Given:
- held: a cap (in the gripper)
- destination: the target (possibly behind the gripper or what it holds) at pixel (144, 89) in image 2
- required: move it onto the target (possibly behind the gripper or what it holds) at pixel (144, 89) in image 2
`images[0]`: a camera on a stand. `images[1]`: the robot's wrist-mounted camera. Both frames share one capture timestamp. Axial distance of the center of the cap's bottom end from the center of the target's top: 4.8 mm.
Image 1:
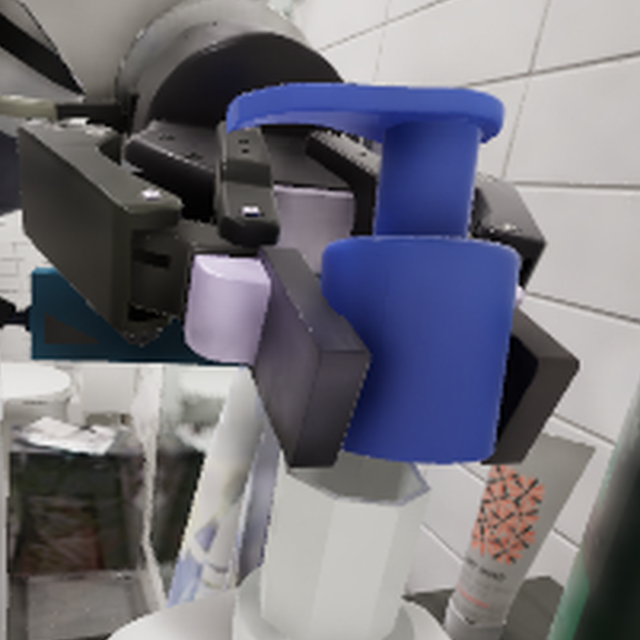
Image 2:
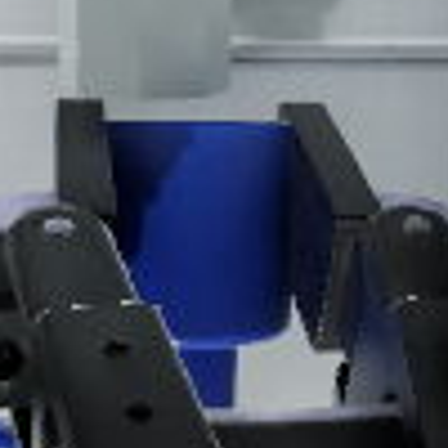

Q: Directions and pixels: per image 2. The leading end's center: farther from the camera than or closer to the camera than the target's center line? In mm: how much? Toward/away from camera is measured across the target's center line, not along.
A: 0.5 mm closer
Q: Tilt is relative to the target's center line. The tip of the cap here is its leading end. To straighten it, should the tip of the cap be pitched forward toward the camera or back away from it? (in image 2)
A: The tip should be pitched forward toward the camera.
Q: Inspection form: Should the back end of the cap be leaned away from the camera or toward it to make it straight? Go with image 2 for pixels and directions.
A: The back end should be leaned 10° away from the camera.
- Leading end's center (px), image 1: (395, 438)
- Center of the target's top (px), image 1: (353, 467)
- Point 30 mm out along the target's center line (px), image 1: (392, 285)
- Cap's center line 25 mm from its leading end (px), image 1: (413, 286)
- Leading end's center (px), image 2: (194, 122)
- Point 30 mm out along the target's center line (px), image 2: (141, 284)
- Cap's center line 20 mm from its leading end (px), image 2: (192, 257)
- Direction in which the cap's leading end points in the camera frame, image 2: [0.02, -0.99, 0.12]
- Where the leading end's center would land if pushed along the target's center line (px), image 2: (195, 90)
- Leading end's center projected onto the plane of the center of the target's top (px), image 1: (389, 464)
